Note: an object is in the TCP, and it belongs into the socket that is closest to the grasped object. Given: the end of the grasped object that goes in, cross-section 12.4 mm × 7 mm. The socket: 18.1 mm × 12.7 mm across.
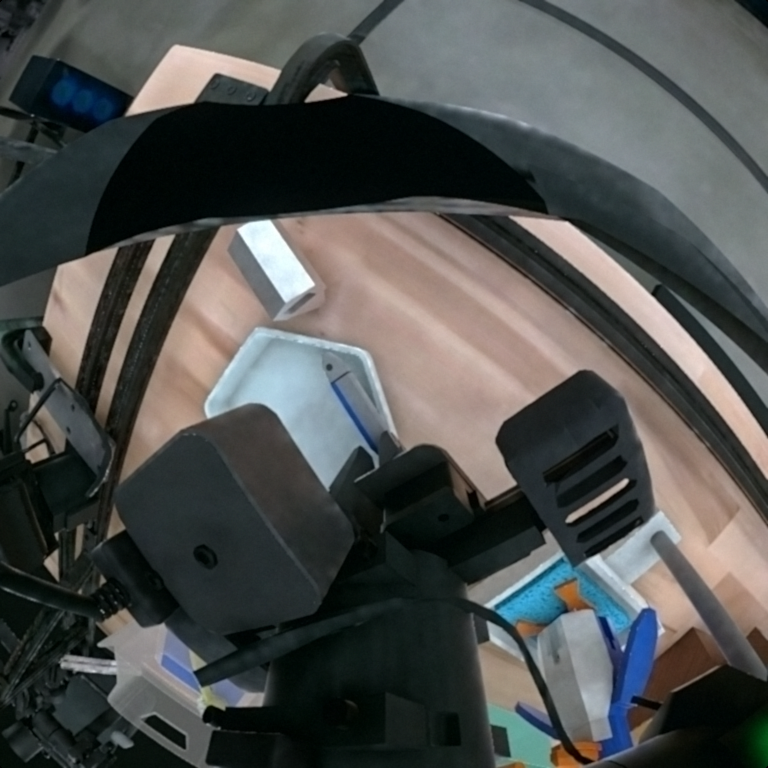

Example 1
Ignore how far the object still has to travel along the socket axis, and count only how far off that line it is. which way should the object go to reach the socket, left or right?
right

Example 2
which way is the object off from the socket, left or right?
left

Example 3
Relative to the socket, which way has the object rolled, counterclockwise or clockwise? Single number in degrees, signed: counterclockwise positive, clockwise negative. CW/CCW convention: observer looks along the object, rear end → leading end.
-2

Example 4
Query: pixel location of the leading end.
(325, 353)

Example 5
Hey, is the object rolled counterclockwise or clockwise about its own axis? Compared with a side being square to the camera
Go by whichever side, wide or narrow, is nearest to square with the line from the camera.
Counterclockwise

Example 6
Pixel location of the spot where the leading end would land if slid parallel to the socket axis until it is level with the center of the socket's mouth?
(295, 309)

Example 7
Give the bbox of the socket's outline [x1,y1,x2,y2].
[281, 292, 317, 314]

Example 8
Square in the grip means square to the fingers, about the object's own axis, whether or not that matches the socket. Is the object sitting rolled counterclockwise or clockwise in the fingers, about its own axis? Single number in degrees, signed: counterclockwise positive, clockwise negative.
-1

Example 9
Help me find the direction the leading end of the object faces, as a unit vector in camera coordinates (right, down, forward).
[-0.54, -0.84, 0.04]

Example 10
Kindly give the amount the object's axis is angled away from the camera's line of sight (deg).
79

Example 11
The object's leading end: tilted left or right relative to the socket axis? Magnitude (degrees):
3 degrees right

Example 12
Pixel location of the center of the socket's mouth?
(299, 303)

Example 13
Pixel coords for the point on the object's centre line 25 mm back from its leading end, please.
(350, 393)

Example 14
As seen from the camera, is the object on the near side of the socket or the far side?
far

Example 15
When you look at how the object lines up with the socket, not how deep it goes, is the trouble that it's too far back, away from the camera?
Yes

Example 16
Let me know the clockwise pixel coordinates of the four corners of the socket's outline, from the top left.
(281, 314), (308, 292), (317, 293), (292, 314)
